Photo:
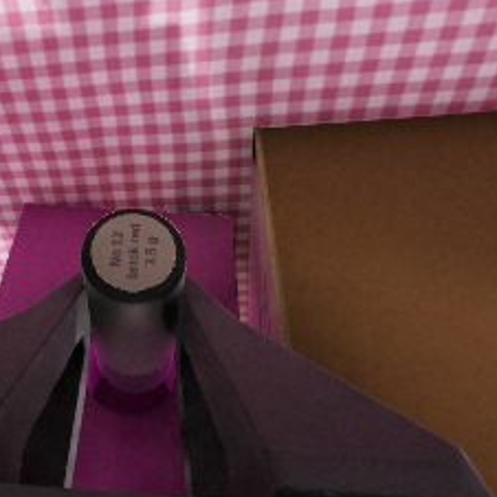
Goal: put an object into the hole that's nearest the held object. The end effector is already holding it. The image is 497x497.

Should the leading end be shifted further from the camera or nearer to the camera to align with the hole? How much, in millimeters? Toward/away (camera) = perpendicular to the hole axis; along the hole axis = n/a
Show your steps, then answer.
Leading end at (134, 350), hole at (129, 365)
Gap along the axis ≈ 9.1 mm
Pushed straight in, it lands at (135, 365)
Its miss has a component of 0.7 px nearer to the camera
Scale that way ≈ 3.58 px/mm
Offset = 0.7 / 3.58 = 0.2 mm
Answer: Further, 0.2 mm
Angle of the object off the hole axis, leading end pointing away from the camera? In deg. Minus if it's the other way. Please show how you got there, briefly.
If it were straight, the object would be seen about 26° from end-on
It's seen about 20° from end-on
Its tail end leans 26 - 20 = 6° nearer to the camera, so its leading end points further from the camera
Answer: 6
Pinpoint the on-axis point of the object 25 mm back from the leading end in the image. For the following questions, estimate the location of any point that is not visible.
(133, 311)
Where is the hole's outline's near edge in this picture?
(131, 415)
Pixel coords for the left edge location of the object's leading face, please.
(95, 351)
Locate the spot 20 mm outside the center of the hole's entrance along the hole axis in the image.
(127, 329)
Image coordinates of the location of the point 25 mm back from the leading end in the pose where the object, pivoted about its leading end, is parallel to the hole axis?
(132, 300)
